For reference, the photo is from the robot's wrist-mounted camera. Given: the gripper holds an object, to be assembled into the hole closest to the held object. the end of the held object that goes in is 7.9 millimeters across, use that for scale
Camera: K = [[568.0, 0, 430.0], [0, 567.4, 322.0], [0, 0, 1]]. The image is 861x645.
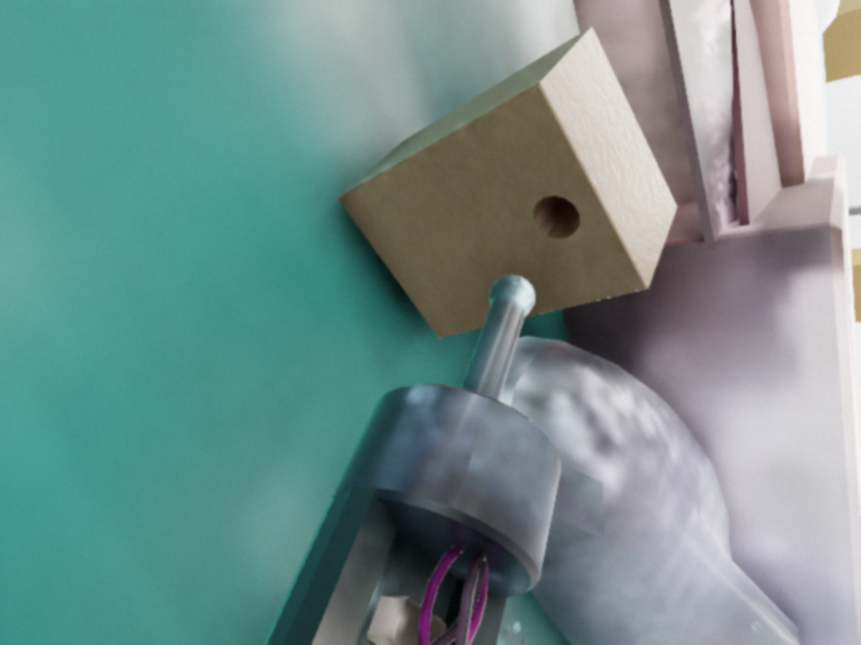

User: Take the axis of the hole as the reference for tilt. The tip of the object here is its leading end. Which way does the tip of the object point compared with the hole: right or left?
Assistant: Left
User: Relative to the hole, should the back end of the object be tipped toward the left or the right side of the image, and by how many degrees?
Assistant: Toward the left side, 9 degrees
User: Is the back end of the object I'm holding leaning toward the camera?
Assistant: No.
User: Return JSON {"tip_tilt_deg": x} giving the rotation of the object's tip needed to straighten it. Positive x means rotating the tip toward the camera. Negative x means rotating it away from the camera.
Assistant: {"tip_tilt_deg": -2}
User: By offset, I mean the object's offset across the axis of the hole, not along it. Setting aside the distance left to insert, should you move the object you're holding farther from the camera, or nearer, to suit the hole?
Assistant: Nearer
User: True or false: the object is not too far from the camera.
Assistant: False
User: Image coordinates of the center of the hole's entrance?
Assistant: (556, 217)
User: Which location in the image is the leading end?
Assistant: (516, 282)
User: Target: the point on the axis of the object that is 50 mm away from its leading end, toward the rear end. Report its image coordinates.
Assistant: (423, 565)
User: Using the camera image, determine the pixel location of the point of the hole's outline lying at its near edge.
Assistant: (567, 199)
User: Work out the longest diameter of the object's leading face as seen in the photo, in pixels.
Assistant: 36 px
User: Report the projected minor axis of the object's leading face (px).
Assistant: 26 px
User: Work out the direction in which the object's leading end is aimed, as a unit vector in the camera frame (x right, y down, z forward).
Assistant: [0.32, -0.72, 0.62]
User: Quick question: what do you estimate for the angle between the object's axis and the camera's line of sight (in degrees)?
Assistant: 45°
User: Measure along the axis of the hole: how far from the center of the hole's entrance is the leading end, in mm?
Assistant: 21 mm
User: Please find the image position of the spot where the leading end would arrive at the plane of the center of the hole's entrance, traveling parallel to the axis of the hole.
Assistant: (554, 221)
